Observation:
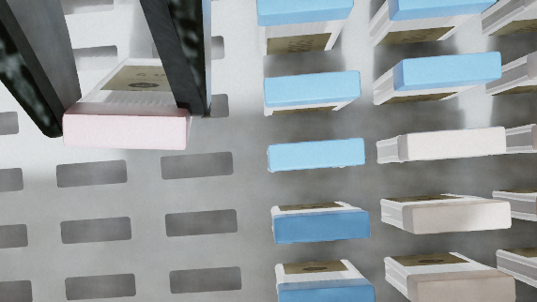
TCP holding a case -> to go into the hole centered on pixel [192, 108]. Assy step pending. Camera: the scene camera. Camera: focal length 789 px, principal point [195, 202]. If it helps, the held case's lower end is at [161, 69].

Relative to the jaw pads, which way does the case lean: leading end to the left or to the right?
left
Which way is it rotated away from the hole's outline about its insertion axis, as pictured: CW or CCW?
CW
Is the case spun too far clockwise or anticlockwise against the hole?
clockwise
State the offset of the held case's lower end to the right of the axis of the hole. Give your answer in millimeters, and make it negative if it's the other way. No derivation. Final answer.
-7
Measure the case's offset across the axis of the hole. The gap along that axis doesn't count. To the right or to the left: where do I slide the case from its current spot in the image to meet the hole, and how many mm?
To the right, 7 mm
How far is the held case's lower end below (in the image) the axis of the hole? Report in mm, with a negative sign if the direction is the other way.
-8
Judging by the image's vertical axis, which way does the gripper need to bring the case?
Down
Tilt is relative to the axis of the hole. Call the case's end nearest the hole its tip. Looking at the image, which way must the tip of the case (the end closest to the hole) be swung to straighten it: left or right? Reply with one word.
right
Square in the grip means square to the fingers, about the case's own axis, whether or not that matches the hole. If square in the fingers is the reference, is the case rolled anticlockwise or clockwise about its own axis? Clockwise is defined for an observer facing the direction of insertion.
clockwise
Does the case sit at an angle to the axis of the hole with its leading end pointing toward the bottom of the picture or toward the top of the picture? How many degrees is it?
up, 15 degrees
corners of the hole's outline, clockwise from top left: [155, 98], [228, 92], [229, 117], [157, 123]
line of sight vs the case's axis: 8 degrees
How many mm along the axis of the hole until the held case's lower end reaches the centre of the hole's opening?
Unclear when looking along the axis: probably 0 to 16 mm. A look from the side would settle it.
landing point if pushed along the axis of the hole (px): [165, 73]
